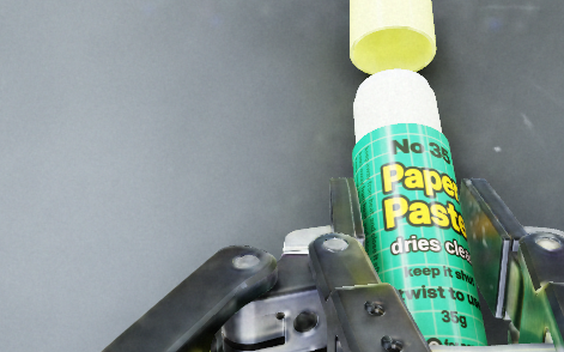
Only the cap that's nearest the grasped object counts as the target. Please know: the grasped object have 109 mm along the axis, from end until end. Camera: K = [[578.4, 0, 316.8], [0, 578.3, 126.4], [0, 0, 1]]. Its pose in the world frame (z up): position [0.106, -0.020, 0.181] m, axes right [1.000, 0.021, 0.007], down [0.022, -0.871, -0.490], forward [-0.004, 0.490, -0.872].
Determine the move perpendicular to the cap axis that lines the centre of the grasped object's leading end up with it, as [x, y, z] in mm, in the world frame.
[0.9, 0.0, -1.9]
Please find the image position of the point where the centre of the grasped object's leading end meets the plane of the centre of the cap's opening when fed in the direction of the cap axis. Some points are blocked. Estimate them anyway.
x=390, y=49
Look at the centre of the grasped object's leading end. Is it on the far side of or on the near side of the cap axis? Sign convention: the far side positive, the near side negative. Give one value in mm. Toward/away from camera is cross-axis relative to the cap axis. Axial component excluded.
-2.0
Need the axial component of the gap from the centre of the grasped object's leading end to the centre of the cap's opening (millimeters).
18.2 mm
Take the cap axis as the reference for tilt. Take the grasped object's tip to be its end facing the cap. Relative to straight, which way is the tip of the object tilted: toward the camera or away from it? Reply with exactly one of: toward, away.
away
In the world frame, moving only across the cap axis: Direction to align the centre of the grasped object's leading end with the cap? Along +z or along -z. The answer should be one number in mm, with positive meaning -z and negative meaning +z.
1.9
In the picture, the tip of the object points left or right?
left
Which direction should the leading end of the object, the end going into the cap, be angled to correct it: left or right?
right
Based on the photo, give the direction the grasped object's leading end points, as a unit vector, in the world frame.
[-0.03, 0.99, -0.16]
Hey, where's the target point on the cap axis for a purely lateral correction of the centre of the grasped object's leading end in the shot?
x=394, y=96
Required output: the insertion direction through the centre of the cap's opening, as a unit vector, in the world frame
[0.00, 1.00, 0.00]
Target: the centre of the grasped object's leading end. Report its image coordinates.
x=392, y=93
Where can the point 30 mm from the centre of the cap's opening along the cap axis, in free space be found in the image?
x=396, y=127
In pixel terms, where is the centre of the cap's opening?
x=392, y=53
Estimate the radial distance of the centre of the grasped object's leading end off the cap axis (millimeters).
2.0 mm
